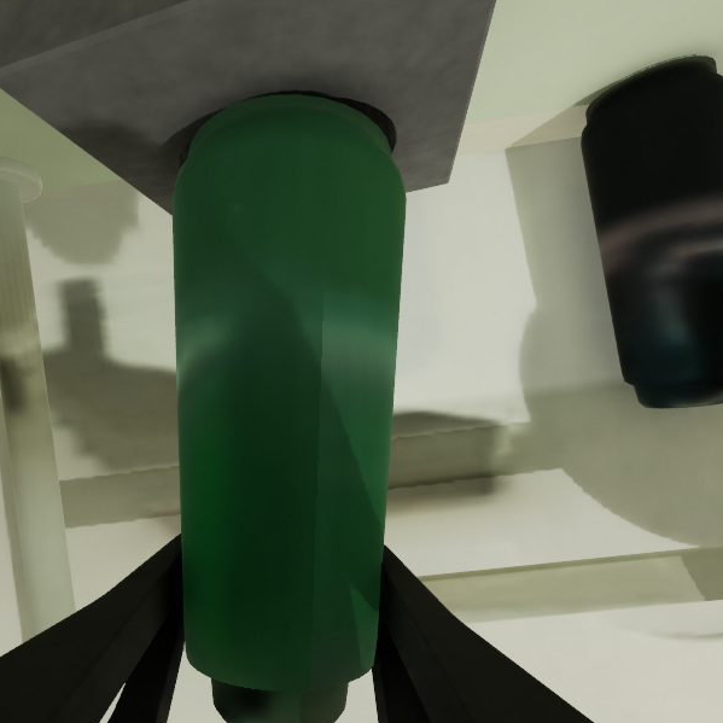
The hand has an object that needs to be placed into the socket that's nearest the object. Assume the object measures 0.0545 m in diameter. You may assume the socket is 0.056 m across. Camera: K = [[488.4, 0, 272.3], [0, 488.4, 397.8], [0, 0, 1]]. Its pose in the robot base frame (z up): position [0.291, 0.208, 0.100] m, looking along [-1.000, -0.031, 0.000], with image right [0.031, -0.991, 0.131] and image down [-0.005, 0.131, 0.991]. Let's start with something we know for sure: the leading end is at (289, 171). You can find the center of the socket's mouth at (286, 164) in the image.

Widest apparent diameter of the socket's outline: 222 px
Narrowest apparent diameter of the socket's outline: 107 px
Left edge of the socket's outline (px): (180, 183)
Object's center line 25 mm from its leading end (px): (287, 268)
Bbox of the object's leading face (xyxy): [188, 94, 391, 222]
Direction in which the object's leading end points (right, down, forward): [0.02, -0.99, 0.16]
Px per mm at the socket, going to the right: 3.9
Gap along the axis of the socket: 5.4 mm
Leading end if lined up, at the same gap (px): (288, 185)
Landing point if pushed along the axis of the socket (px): (286, 149)
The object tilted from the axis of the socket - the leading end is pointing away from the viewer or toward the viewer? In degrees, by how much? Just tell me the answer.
10° away
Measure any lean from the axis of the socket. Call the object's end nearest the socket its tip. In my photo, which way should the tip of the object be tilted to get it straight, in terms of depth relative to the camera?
Toward the camera
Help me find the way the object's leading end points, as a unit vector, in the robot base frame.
[-0.15, -0.16, -0.98]
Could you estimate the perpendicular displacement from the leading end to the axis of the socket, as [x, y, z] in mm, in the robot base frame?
[-7.7, -0.4, 0.0]
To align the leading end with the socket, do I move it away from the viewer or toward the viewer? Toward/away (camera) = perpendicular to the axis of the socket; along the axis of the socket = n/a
Away
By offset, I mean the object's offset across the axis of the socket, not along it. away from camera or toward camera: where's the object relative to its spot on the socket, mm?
toward camera, 7.7 mm
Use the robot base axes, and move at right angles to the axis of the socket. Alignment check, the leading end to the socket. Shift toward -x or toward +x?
-x
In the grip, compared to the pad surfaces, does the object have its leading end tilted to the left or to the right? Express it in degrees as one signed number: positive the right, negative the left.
-1
